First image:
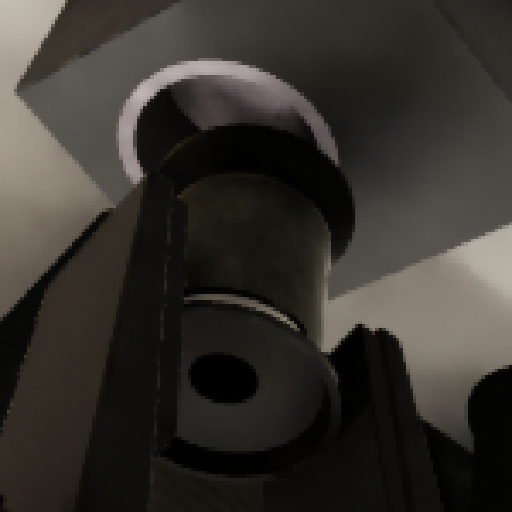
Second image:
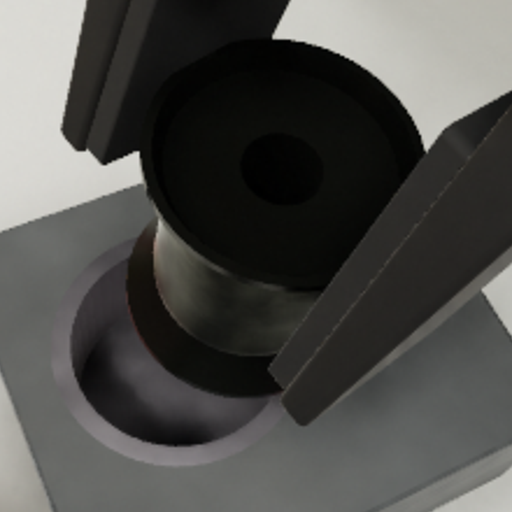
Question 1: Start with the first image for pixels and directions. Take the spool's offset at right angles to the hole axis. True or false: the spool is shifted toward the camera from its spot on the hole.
True

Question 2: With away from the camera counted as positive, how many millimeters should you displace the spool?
4.9 mm

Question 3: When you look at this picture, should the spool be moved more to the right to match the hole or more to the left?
left

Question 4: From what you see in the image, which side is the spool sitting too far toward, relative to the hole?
The right

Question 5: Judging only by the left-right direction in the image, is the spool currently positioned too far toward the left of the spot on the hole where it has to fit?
No

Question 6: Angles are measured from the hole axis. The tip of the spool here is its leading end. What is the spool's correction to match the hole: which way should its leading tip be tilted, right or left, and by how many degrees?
Right, 4 degrees

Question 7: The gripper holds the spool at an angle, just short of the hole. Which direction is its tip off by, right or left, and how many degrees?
Left, 4 degrees
